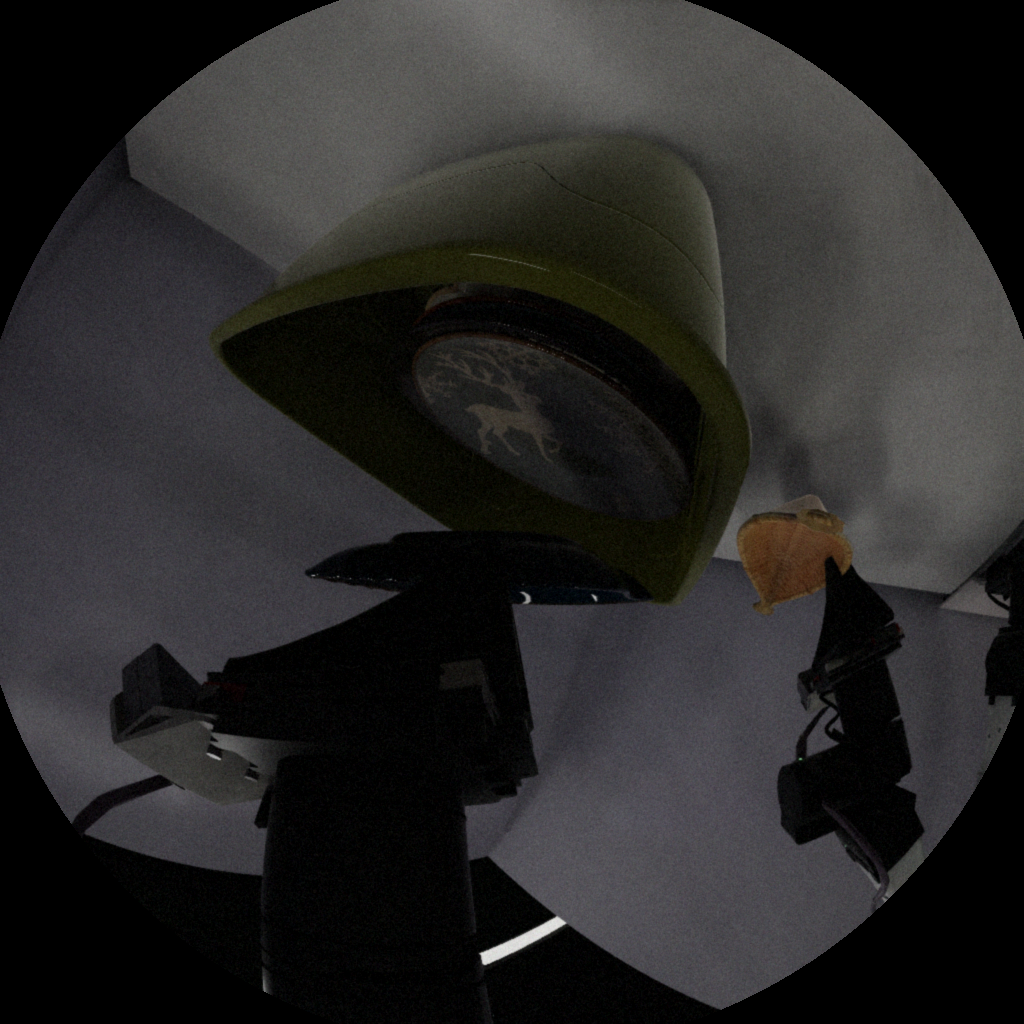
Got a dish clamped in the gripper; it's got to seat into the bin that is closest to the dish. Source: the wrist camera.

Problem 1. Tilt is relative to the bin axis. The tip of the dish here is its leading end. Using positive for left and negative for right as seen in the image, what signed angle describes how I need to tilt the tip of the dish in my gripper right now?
-20°
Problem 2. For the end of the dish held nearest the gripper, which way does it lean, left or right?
right
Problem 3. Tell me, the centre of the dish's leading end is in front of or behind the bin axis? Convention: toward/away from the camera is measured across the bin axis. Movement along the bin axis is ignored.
In front
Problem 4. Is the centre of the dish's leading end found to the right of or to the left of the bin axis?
Right
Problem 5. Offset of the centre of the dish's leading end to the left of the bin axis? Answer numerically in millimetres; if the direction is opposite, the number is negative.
-18
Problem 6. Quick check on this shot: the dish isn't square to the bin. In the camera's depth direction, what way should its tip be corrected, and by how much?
Toward the camera, 5°
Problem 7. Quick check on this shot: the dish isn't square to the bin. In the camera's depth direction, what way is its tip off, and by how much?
Away from the camera, 5°
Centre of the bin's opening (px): (492, 512)
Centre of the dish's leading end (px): (506, 548)
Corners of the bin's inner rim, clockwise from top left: (199, 348), (775, 278), (671, 609), (463, 537)
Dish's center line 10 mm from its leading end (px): (506, 564)
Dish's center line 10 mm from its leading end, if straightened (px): (500, 563)
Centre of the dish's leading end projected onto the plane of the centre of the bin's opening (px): (519, 519)
